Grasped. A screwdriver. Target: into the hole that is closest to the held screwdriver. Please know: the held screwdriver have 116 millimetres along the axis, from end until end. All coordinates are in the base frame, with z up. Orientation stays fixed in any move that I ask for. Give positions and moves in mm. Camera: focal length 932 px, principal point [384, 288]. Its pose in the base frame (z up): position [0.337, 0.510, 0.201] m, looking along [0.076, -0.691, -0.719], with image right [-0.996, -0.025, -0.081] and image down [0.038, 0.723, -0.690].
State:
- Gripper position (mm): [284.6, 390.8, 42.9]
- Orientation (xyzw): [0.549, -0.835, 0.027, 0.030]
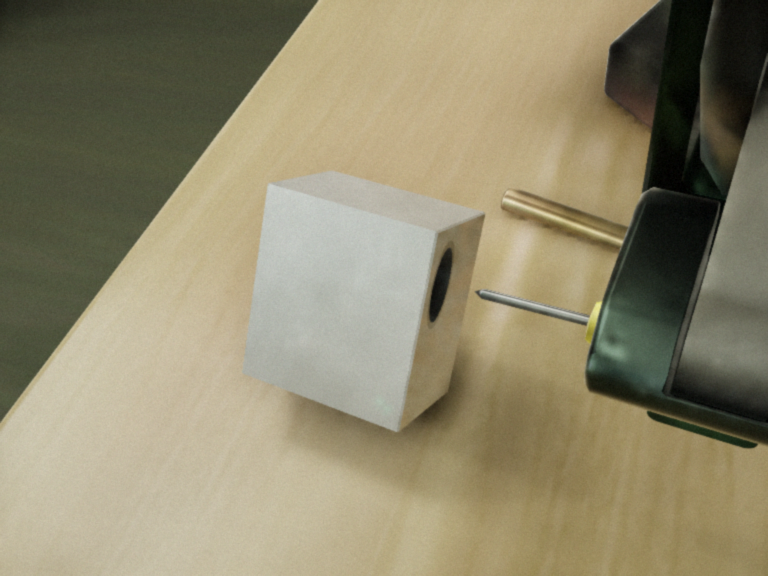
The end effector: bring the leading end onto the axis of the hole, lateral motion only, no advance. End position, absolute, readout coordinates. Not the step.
[284.3, 390.2, 40.7]
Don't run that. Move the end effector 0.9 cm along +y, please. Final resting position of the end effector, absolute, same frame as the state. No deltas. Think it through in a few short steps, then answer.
Now at [284.6, 390.8, 42.9]
Move by [0.0, 9.0, 0.0]
x: 284.6 + 0.0 = 284.6
y: 390.8 + 9.0 = 399.8
z: 42.9 + 0.0 = 42.9
Answer: [284.6, 399.8, 42.9]
